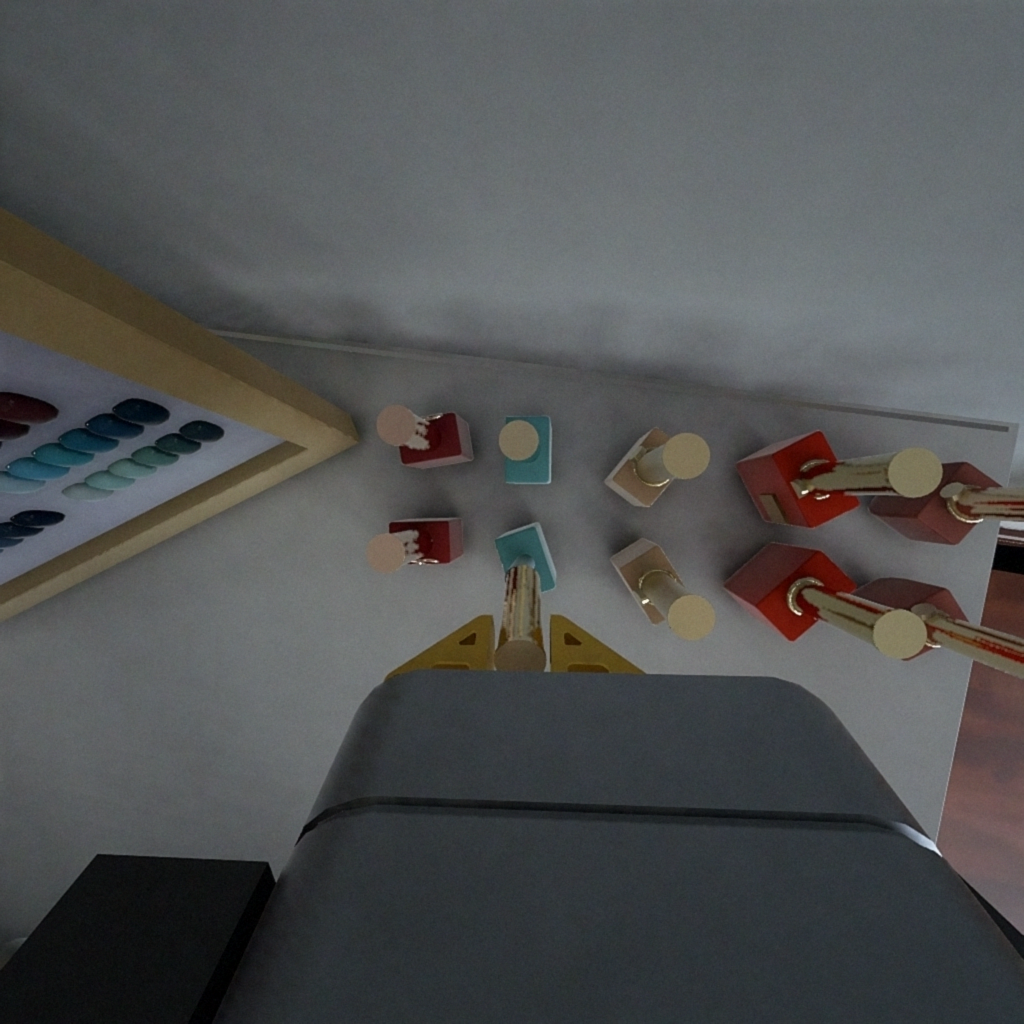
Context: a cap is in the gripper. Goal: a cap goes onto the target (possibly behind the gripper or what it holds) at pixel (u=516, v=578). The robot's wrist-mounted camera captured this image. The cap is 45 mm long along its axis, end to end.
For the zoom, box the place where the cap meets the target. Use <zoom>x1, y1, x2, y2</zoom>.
<zoom>480, 560, 580, 660</zoom>
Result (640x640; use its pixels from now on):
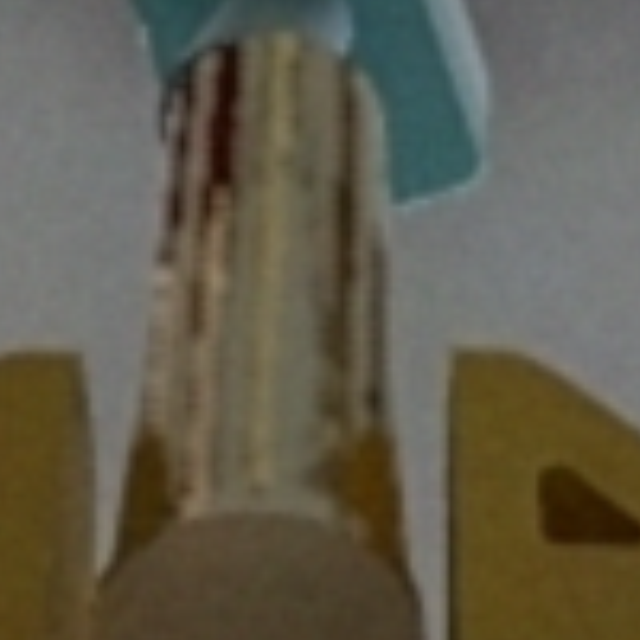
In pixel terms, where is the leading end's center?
[276, 129]
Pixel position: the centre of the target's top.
[235, 118]
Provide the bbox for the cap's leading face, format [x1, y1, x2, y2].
[168, 33, 384, 222]
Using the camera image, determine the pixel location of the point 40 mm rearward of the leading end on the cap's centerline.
[259, 580]
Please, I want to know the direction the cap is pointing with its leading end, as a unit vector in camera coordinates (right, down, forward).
[0.04, -0.37, 0.93]
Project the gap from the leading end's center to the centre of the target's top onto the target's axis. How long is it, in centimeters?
Hard to tell when looking along the axis: about 0 to 0.7 cm. A side view would help.
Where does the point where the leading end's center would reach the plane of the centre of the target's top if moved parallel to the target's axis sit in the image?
[281, 116]
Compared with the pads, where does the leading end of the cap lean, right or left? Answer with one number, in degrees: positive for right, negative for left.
0
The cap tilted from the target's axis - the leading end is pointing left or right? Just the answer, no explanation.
Left
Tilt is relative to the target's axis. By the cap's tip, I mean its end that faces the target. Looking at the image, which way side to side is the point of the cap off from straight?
Left
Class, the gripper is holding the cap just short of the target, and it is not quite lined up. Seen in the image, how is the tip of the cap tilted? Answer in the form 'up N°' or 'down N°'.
up 20°
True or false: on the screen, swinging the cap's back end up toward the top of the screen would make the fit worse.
False
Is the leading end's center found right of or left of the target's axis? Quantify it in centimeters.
Right, 0.3 cm
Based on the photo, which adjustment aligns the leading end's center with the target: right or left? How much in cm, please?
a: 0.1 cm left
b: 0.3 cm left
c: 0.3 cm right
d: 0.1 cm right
b
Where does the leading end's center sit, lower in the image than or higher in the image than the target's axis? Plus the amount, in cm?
0.0 cm
